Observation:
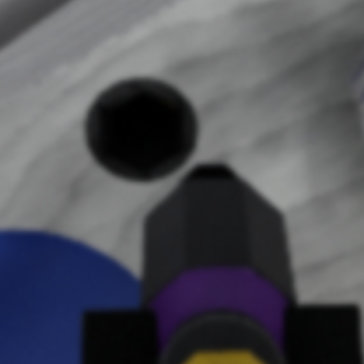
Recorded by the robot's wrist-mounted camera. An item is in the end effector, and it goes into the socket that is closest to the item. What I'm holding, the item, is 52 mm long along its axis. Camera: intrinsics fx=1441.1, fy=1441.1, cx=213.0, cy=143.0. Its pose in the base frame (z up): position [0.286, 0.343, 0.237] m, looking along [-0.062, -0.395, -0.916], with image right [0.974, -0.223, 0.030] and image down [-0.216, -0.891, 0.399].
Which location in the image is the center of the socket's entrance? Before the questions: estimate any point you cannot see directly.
[141, 130]
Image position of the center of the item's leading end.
[211, 185]
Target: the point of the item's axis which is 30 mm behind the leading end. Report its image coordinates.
[218, 320]
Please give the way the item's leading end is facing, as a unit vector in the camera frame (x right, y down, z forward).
[-0.02, -0.38, 0.92]
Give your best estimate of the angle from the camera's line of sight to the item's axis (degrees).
24°
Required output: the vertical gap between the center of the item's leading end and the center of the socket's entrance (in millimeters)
20.4 mm
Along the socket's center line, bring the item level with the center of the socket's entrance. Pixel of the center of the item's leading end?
[206, 114]
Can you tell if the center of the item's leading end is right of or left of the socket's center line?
Right
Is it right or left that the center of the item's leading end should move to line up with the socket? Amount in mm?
Left, 8.0 mm
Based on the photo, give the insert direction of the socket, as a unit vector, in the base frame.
[0.00, 0.00, -1.00]
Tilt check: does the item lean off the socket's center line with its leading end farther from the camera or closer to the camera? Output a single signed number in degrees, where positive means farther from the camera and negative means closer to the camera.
1
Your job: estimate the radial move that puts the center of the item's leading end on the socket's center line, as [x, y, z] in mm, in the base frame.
[-8.2, -0.2, 0.0]
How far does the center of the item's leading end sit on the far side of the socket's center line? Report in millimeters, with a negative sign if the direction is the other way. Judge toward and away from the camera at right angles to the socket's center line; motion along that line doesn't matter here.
-2.0
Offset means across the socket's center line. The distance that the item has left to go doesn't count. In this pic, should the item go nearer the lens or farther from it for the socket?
Farther
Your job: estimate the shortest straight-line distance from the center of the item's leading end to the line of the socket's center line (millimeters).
8.2 mm
